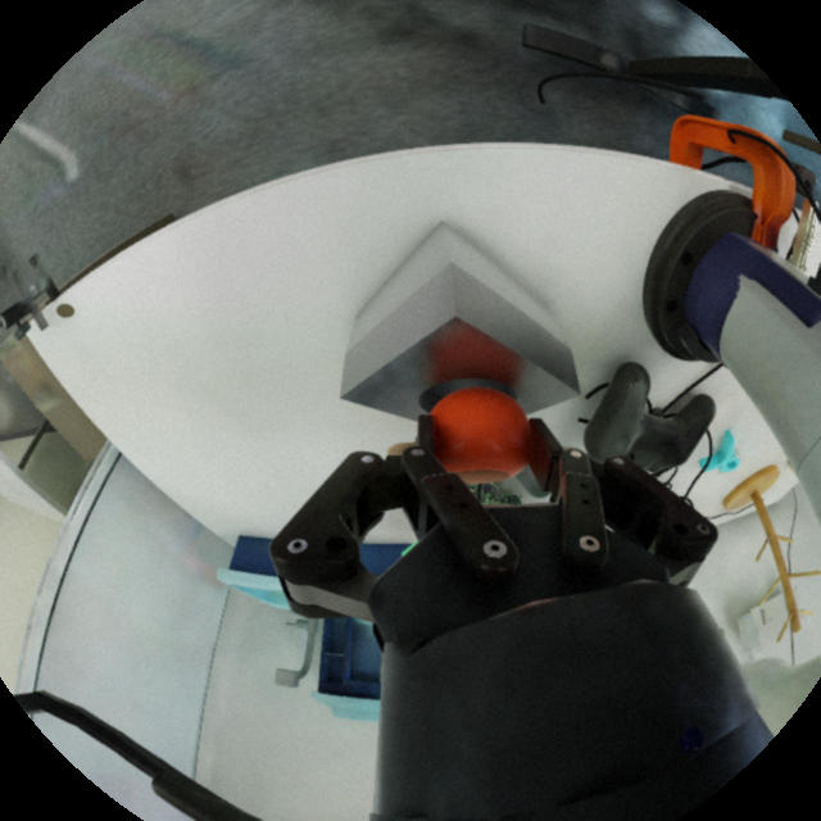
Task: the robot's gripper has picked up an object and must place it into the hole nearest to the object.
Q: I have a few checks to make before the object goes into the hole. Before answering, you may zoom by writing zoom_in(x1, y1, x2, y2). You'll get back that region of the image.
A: zoom_in(390, 300, 630, 540)
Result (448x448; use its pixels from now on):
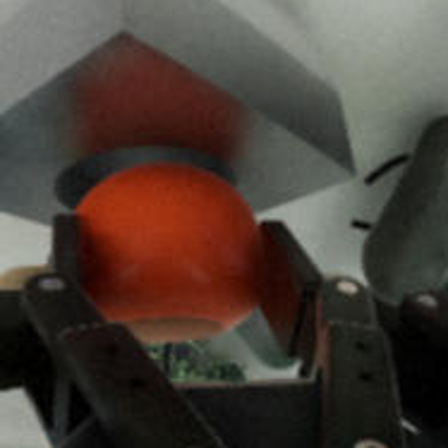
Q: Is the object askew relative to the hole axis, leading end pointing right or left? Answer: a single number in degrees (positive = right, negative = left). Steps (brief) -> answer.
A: Leading end at (160, 185)
30 mm back along its center line: (164, 282)
If it were straight, that would be at (166, 283)
The difference has a component of 1.7 px left
At about 3.57 px/mm, that's 1.7 / 3.57 = 0.5 mm
Its tail end leans asin(0.5 / 30) = 1° that way, so its leading end points right
Answer: 1
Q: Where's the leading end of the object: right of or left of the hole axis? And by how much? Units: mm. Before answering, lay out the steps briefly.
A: Leading end at (160, 185), hole at (145, 189)
Gap along the axis ≈ 0.7 mm
Pushed straight in, it lands at (160, 183)
Its miss has a component of 15.4 px right
Scale that way ≈ 3.32 px/mm
Offset = 15.4 / 3.32 = 4.6 mm
Answer: right, 4.6 mm
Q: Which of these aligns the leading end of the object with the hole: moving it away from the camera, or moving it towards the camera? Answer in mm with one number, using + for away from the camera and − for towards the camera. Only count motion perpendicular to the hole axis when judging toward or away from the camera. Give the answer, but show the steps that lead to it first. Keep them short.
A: Leading end at (160, 185), hole at (145, 189)
Gap along the axis ≈ 0.7 mm
Pushed straight in, it lands at (160, 183)
Its miss has a component of 5.5 px towards the camera
Scale that way ≈ 1.38 px/mm
Offset = 5.5 / 1.38 = 4.0 mm
Answer: 4.0
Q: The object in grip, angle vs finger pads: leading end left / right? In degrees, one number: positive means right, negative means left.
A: 0
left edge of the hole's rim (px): (54, 194)
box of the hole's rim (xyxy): [53, 145, 237, 223]
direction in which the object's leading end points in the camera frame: [0.04, -0.91, 0.41]
